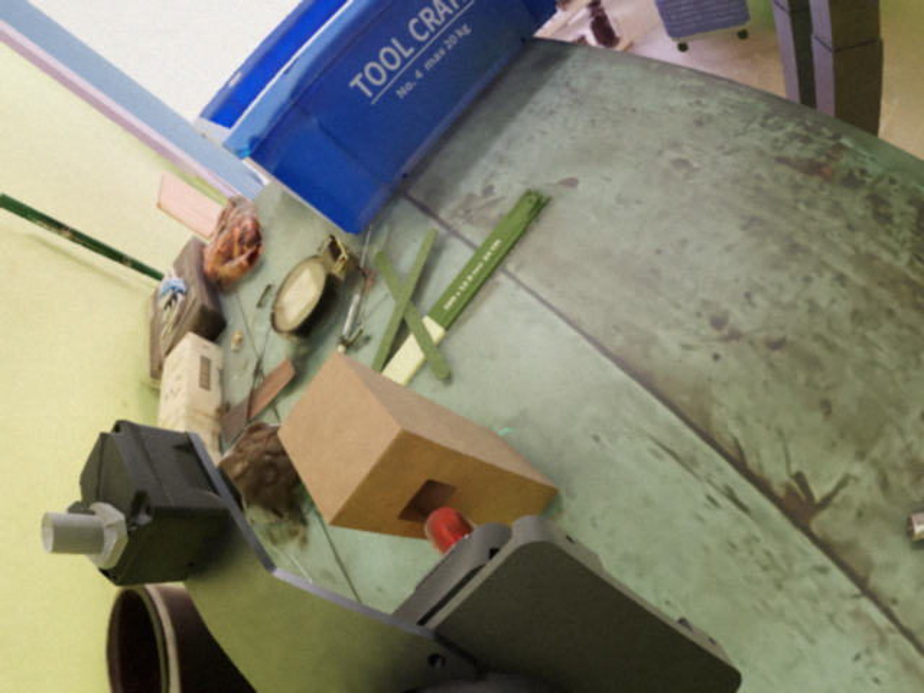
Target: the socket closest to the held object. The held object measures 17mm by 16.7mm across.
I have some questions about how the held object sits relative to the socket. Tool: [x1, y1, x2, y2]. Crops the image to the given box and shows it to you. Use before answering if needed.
[350, 420, 500, 570]
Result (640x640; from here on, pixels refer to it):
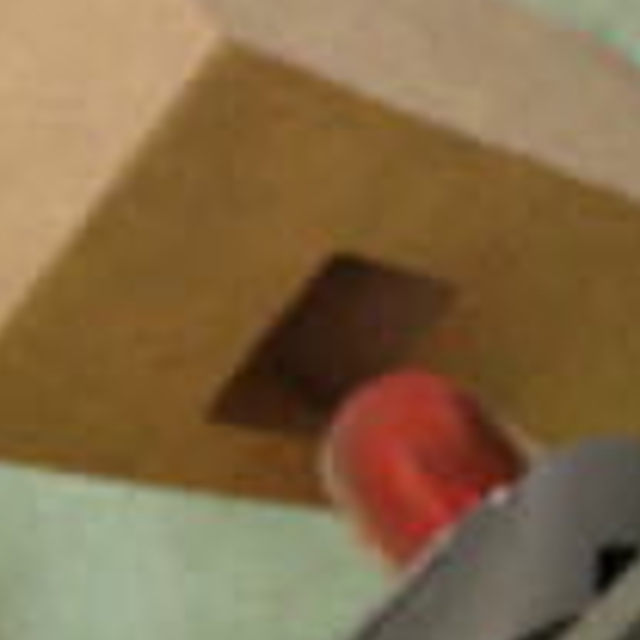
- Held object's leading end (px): (377, 408)
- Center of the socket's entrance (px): (334, 351)
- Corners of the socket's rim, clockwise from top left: (334, 248), (463, 286), (333, 443), (197, 419)
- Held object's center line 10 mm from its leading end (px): (440, 480)
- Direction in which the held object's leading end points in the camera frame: [-0.63, -0.55, 0.55]
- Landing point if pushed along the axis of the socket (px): (352, 379)
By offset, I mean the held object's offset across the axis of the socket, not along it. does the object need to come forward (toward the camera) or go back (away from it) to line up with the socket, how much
forward, 6.5 mm
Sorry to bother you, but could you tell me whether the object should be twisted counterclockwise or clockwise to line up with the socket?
Counterclockwise
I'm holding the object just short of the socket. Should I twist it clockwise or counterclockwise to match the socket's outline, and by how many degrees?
Counterclockwise, 12 degrees.
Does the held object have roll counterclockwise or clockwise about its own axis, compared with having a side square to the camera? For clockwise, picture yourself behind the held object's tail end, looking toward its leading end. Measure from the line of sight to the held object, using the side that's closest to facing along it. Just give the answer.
Counterclockwise
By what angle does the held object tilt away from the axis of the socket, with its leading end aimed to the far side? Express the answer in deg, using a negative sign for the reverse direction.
-9
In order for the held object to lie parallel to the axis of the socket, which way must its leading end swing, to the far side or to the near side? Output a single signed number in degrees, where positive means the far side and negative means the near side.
+9
